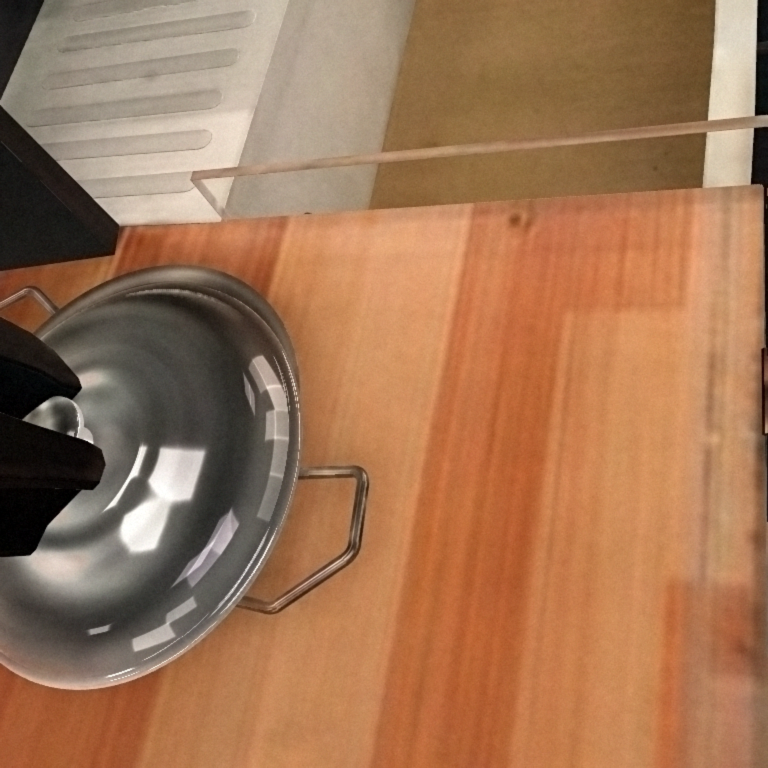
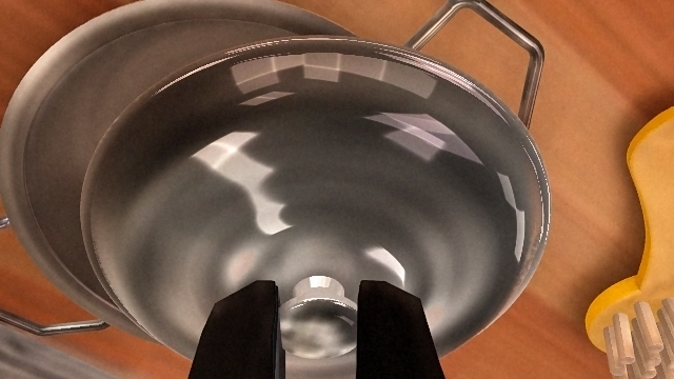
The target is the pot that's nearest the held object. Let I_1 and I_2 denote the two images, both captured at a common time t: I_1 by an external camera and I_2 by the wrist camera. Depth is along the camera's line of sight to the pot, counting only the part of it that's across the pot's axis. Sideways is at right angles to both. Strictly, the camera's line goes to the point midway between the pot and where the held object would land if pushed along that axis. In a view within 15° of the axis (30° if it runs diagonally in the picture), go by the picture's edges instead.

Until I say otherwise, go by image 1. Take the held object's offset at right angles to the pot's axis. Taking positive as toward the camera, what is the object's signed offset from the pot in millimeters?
+17 mm
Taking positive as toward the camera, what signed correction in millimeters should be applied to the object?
-17 mm
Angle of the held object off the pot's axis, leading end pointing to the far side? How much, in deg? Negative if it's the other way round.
-1
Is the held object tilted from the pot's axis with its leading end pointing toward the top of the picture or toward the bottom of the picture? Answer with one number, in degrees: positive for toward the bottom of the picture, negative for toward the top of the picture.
-3
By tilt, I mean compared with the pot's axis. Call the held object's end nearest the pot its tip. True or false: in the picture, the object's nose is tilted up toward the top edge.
True
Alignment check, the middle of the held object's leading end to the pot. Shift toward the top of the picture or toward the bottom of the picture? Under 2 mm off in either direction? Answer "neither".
Up
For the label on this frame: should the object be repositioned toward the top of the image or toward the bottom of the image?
Top
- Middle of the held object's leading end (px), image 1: [116, 468]
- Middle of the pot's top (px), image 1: [120, 429]
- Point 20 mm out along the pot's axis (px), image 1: [68, 395]
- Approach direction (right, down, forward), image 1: [0.33, 0.42, 0.84]
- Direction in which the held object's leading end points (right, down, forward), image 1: [0.37, 0.39, 0.84]
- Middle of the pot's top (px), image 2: [228, 208]
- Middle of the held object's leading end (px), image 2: [318, 242]
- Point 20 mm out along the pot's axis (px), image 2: [218, 272]
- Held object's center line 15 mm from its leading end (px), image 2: [320, 299]
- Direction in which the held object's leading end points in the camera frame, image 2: [-0.04, -0.64, 0.77]
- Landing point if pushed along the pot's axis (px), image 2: [318, 203]
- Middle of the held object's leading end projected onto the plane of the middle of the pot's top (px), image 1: [148, 487]
